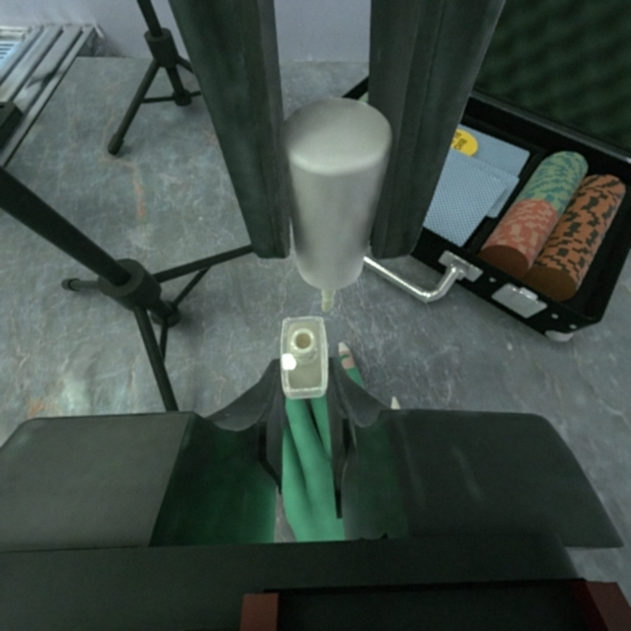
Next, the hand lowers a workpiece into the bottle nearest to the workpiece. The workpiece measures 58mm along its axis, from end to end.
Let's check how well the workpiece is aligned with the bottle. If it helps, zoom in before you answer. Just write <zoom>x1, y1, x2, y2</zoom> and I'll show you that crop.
<zoom>250, 220, 380, 350</zoom>
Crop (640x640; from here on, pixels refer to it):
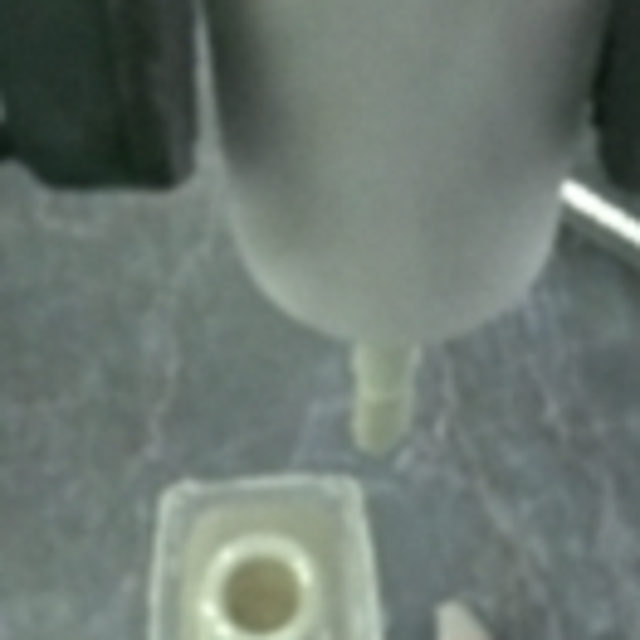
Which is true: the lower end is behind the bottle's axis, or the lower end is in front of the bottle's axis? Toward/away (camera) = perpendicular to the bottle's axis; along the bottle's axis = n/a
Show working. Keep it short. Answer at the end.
Lower end at (382, 439), bottle at (262, 594)
Gap along the axis ≈ 26.8 mm
Pushed straight in, it lands at (367, 570)
Its miss has a component of 24.4 px away from the viewer
Scale that way ≈ 11.34 px/mm
Offset = 24.4 / 11.34 = 2.2 mm
So: Behind
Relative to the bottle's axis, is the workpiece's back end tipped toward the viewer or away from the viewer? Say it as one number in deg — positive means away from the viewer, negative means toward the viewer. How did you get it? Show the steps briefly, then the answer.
Lower end at (382, 439)
30 mm back along its center line: (395, 170)
If it were straight, that would be at (412, 170)
The difference has a component of 0.8 px away from the viewer
At about 18.07 px/mm, that's 0.8 / 18.07 = 0.0 mm
Its back end leans asin(0.0 / 30) = 0° that way
So: 0
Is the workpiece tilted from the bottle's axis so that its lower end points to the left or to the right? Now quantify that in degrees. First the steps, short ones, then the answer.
Lower end at (382, 439)
30 mm back along its center line: (395, 170)
If it were straight, that would be at (412, 170)
The difference has a component of 17.9 px to the left
At about 21.84 px/mm, that's 17.9 / 21.84 = 0.8 mm
Its back end leans asin(0.8 / 30) = 2° that way, so its lower end points to the right
So: 2° right
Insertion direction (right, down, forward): [-0.01, 0.39, 0.92]
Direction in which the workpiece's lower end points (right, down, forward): [0.02, 0.39, 0.92]
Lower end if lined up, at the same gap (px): (249, 468)
